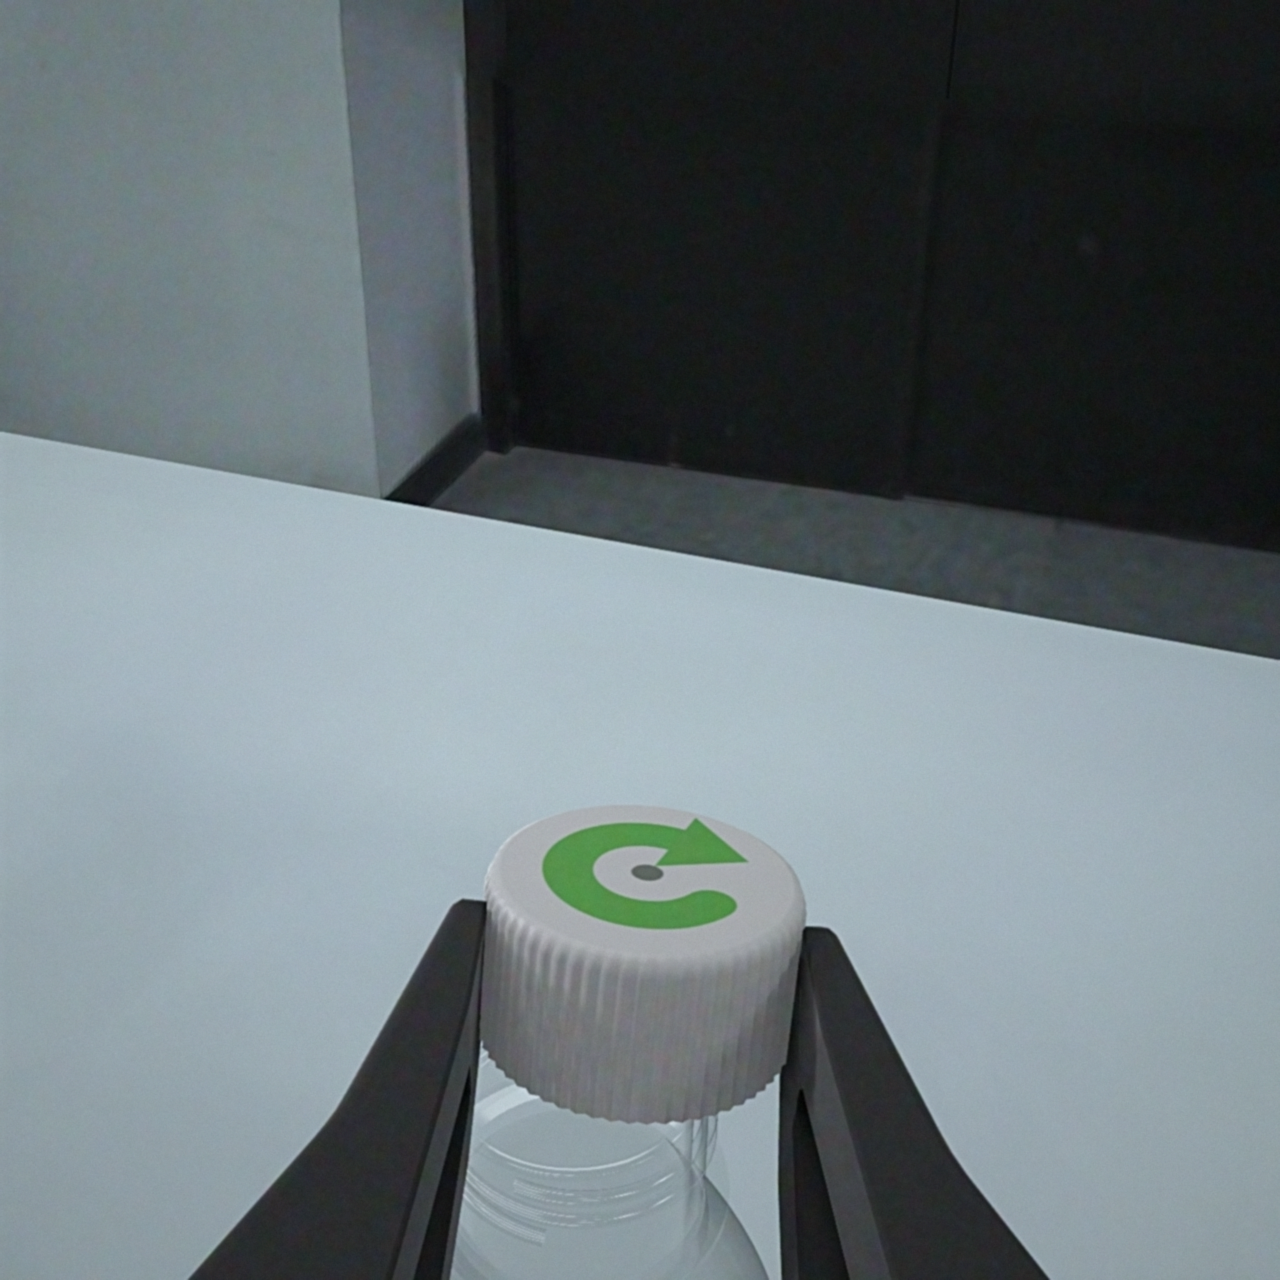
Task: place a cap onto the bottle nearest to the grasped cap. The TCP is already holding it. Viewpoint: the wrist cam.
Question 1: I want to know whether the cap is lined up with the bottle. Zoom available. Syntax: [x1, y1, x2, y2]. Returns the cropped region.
[350, 700, 930, 1280]
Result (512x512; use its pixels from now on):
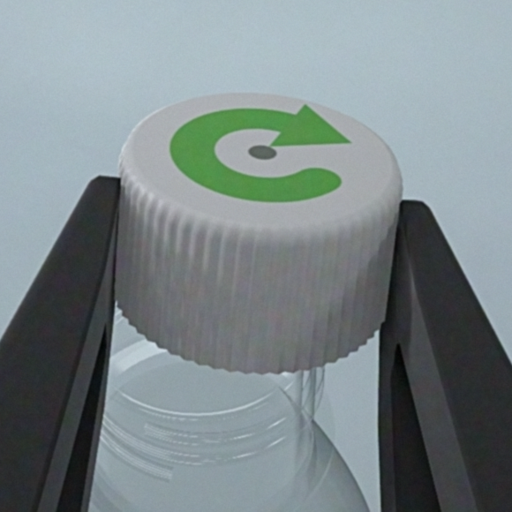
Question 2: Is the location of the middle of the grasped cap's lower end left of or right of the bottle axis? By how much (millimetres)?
right, 6 mm
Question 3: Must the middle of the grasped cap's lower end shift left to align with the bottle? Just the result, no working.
yes
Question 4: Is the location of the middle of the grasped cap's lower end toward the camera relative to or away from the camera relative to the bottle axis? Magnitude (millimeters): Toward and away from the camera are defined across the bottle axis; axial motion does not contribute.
away, 2 mm
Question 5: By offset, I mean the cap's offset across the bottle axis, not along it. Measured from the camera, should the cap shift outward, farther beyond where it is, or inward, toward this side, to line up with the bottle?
Inward
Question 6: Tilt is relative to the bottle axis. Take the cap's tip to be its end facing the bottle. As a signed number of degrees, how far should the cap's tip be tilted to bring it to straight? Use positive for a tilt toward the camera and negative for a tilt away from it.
-9°
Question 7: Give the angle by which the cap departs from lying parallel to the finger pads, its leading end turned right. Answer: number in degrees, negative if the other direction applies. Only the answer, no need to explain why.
0
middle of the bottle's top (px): [198, 325]
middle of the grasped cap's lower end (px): [249, 283]
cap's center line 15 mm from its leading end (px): [261, 168]
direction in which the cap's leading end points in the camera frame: [-0.08, 0.93, 0.35]
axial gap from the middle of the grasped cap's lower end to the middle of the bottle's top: 5 mm
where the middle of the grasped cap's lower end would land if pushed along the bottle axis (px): [249, 315]
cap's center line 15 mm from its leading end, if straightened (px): [251, 180]
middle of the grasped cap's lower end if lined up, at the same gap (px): [198, 293]
